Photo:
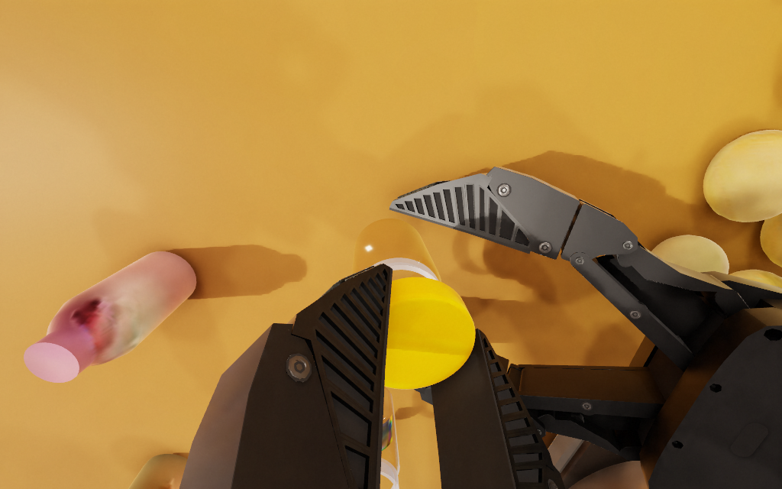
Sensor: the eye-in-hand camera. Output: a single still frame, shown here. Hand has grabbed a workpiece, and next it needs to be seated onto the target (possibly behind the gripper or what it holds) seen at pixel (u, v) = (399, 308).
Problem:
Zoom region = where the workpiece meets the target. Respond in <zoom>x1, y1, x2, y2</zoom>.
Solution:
<zoom>290, 230, 470, 410</zoom>
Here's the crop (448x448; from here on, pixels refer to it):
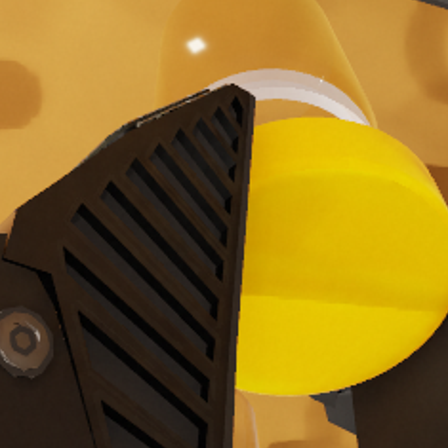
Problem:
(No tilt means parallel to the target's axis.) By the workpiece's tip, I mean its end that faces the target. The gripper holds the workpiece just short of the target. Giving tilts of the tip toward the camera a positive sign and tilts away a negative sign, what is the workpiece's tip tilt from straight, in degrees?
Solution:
+7°
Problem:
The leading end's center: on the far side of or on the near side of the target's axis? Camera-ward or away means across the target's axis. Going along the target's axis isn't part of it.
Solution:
Far side
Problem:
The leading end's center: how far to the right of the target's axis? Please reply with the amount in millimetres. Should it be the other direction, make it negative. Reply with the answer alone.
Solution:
3
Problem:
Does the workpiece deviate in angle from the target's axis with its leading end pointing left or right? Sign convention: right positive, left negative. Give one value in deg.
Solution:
-1
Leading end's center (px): (297, 235)
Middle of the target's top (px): (272, 194)
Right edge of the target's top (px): (388, 172)
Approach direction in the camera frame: [-0.07, -0.34, 0.94]
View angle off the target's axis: 32°
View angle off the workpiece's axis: 42°
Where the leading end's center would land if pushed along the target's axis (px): (290, 203)
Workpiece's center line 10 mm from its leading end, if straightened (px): (306, 276)
